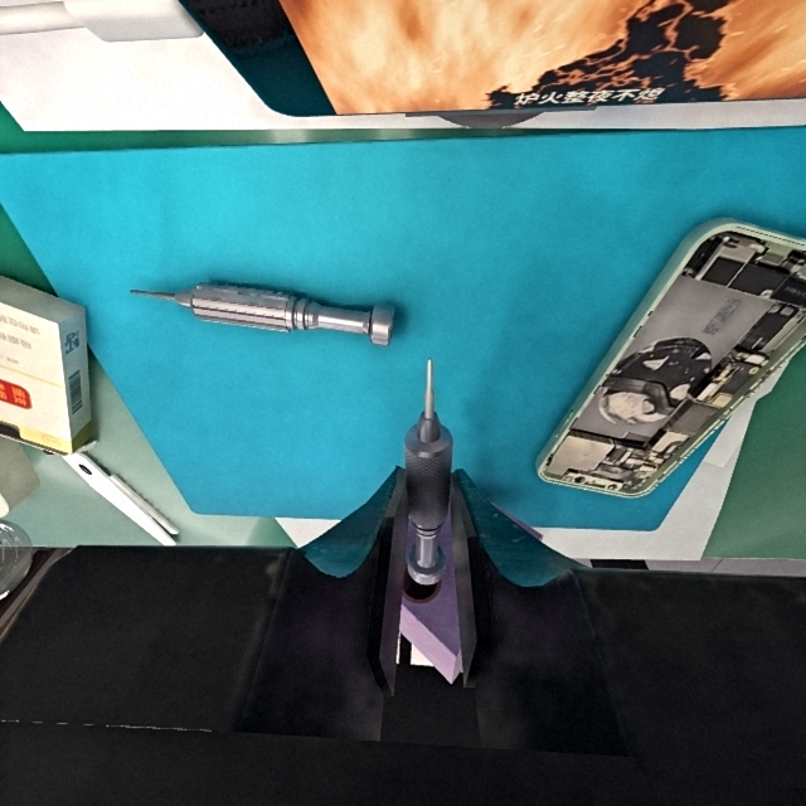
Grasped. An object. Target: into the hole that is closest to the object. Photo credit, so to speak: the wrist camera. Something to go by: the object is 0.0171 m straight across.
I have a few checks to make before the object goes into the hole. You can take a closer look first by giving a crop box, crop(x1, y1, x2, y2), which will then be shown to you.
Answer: crop(310, 480, 470, 640)
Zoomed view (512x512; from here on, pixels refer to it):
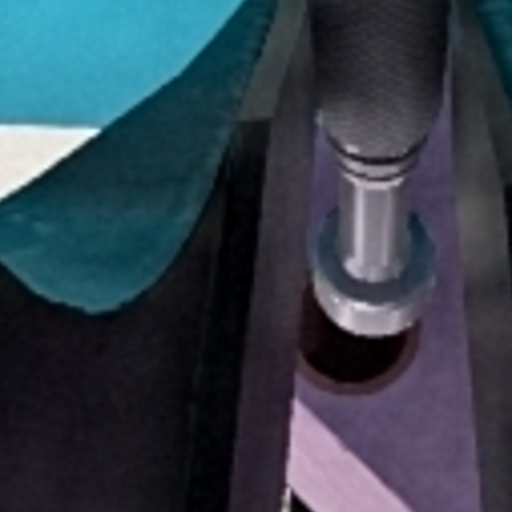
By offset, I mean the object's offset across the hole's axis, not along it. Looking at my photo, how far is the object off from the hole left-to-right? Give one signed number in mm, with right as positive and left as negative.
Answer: +3.3 mm
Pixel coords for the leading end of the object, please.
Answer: (373,279)
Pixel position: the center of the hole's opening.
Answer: (350,323)
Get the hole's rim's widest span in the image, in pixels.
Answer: 117
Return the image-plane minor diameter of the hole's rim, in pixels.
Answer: 114
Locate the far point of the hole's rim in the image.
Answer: (351,268)
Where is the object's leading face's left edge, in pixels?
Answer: (313,277)
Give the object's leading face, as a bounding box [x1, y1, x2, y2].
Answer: [313, 223, 433, 339]
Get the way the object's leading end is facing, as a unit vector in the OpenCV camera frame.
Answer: [0.03, 0.77, 0.63]
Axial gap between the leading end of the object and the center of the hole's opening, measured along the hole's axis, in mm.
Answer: 17.8 mm
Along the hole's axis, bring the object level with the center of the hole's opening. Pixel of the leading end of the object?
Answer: (372,337)
